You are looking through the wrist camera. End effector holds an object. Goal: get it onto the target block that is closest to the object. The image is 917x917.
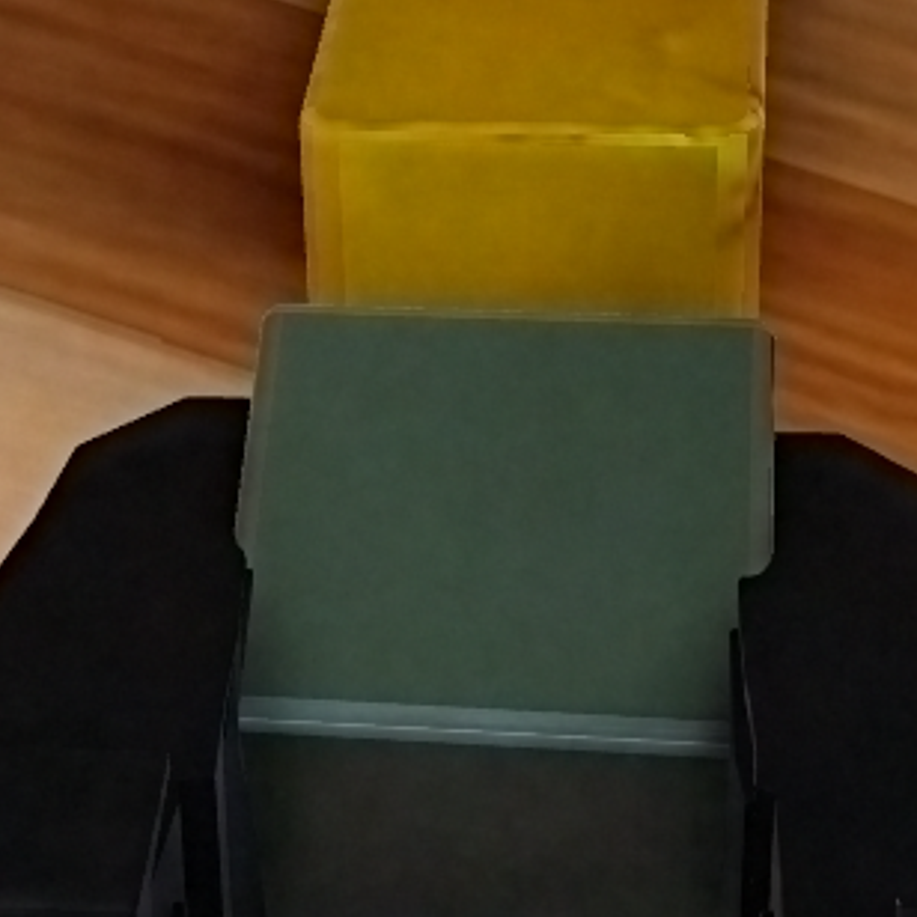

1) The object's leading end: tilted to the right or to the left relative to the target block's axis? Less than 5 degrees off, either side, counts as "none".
none
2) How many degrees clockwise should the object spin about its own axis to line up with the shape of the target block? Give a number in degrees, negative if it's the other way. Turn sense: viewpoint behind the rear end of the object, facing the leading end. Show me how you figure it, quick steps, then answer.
Across its leading end, its midline runs from (276, 449) to (761, 472)
Matched to the target block, that would run from (276, 454) to (762, 466)
So it's rolled about 2° clockwise
Answer: -2
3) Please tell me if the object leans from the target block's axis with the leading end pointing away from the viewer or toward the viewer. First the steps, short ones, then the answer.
If it were straight, the object would be seen about 33° from end-on
It's seen about 51° from end-on
Its rear end leans 51 - 33 = 18° away from the viewer, so its leading end points toward the viewer
Answer: Toward
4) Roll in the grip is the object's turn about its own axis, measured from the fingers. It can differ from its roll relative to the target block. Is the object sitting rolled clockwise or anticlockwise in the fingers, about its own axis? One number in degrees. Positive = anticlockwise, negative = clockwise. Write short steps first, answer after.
Across its leading end, its midline runs from (276, 449) to (761, 472)
Square in the fingers, that would run from (276, 452) to (762, 469)
So it's rolled about 1° clockwise
Answer: -1
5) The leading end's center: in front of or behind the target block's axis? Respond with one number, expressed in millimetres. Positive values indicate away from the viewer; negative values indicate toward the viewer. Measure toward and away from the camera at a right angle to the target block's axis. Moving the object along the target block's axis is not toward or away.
0.1
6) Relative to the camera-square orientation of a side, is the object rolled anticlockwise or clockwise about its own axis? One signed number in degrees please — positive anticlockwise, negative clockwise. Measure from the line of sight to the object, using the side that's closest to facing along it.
3
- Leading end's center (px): (517, 460)
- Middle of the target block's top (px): (529, 333)
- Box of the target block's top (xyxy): [302, 124, 756, 531]
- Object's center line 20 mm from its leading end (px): (496, 731)
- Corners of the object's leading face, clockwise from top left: (263, 288), (776, 309), (748, 618), (287, 594)
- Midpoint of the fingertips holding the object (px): (507, 592)
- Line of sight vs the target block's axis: 31 degrees
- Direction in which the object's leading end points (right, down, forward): [0.11, -0.78, 0.62]
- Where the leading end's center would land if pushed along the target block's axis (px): (533, 335)
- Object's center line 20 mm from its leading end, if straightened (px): (492, 654)
